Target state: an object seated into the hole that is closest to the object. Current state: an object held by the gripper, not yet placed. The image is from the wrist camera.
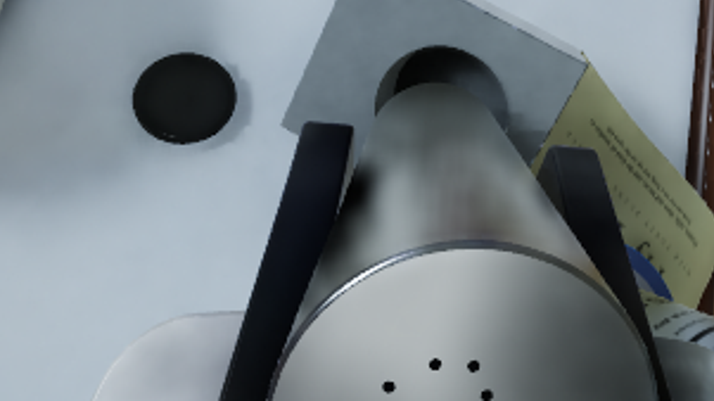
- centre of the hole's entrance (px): [440, 113]
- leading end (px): [434, 148]
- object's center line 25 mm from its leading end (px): [439, 187]
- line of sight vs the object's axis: 16.7°
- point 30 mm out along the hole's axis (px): [408, 150]
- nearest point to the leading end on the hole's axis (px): [433, 121]
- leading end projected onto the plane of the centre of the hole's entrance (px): [440, 139]

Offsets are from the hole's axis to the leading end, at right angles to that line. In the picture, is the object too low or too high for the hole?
It's too low in the picture.

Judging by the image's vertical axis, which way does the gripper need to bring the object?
Up

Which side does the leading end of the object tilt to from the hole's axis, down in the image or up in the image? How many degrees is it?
0.9° down

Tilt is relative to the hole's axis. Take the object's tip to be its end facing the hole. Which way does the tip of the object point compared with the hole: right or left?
Left

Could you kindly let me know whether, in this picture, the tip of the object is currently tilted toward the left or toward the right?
The tip is tilted toward the left.
